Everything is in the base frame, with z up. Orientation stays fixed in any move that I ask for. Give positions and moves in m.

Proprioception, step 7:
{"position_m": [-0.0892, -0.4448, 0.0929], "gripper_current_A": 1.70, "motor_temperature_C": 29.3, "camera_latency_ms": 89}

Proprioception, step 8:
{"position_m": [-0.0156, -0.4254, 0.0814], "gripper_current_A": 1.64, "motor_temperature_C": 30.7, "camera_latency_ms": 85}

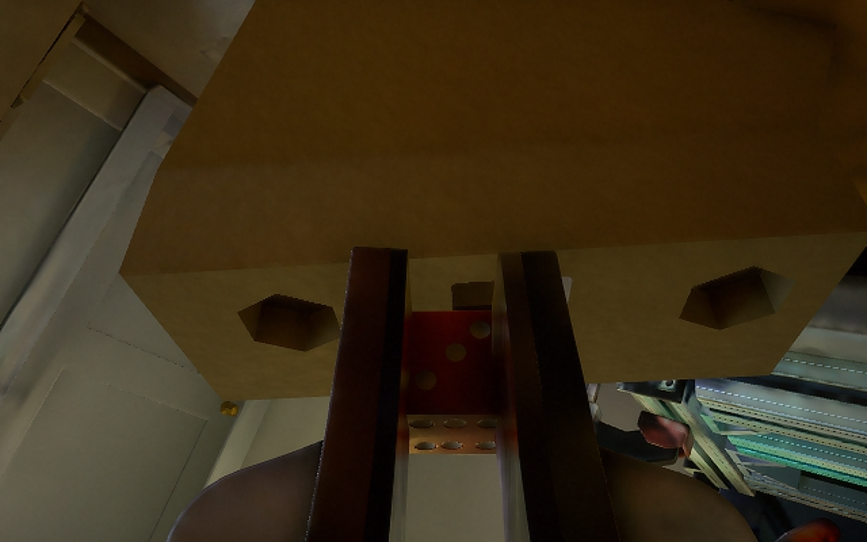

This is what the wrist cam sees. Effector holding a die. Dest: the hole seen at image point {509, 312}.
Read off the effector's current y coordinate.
-0.4254
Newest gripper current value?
1.64 A
